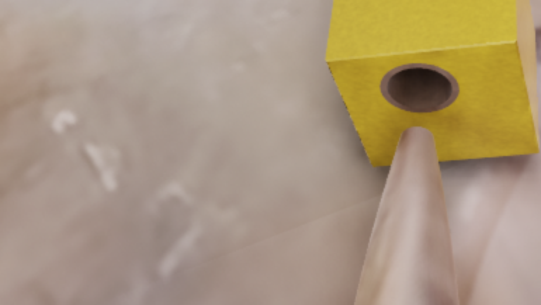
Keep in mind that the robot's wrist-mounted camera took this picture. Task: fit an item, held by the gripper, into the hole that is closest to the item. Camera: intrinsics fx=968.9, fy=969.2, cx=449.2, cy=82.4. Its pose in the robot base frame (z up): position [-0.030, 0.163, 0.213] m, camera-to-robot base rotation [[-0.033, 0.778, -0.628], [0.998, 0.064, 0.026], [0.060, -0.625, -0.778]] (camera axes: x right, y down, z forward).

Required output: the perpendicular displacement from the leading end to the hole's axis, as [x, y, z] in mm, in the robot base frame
[0.0, -0.1, 9.7]

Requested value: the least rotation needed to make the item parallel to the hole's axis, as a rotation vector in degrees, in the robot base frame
[0, 9, 0]

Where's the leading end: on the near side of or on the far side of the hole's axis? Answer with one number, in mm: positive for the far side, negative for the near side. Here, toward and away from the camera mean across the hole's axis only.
9.7

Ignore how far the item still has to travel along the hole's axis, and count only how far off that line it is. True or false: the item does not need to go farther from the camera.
True

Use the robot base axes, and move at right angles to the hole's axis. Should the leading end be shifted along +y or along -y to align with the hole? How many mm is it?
0.1 mm -y

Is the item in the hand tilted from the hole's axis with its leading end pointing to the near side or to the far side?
far side

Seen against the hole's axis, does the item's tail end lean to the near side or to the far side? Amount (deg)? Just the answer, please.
9° to the near side

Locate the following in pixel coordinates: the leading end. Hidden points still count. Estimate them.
(417, 133)

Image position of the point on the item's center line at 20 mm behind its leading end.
(413, 194)

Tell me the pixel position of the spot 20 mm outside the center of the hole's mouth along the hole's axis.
(415, 155)

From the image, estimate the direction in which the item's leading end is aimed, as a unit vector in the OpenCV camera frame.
[0.02, -0.68, 0.74]

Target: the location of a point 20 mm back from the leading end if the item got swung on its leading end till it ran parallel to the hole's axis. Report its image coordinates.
(413, 201)

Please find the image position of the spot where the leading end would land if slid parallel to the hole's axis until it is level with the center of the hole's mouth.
(418, 112)
